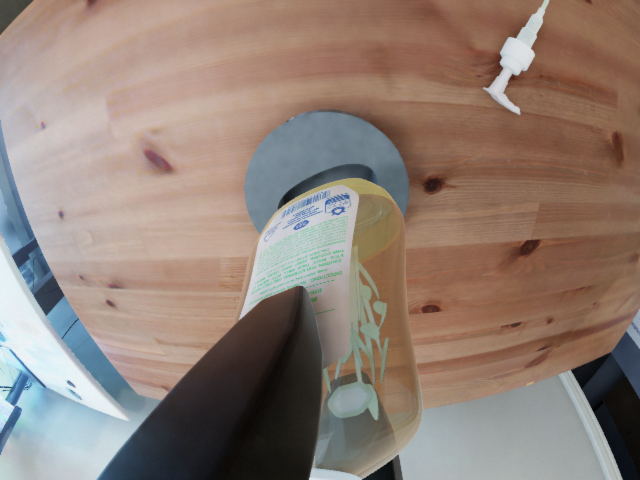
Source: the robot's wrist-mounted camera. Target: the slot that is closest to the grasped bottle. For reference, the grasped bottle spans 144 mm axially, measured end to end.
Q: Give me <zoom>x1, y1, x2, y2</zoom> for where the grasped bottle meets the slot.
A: <zoom>210, 110, 460, 360</zoom>
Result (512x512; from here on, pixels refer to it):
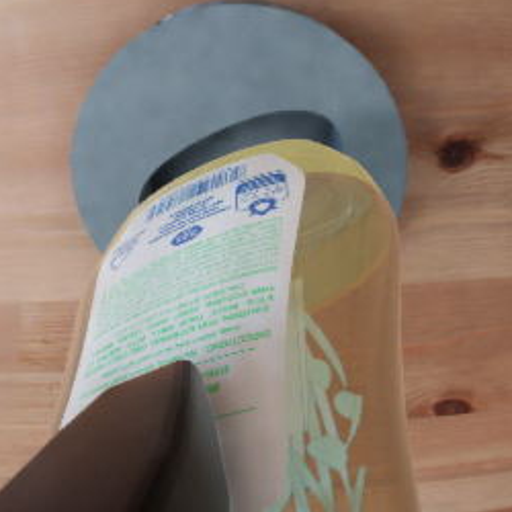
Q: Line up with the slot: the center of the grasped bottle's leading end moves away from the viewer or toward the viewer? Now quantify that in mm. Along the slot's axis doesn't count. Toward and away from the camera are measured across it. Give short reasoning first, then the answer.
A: Leading end at (235, 219), slot at (238, 179)
Gap along the axis ≈ 48.6 mm
Pushed straight in, it lands at (237, 161)
Its miss has a component of 17.8 px toward the viewer
Scale that way ≈ 2.68 px/mm
Offset = 17.8 / 2.68 = 6.6 mm
Answer: away, 6.6 mm
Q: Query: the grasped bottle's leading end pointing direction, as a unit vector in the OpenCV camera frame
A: [0.04, -0.50, 0.86]
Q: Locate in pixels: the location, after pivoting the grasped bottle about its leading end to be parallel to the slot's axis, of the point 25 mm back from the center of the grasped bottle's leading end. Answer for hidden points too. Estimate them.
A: (233, 264)
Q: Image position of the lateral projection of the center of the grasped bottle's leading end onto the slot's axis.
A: (237, 241)
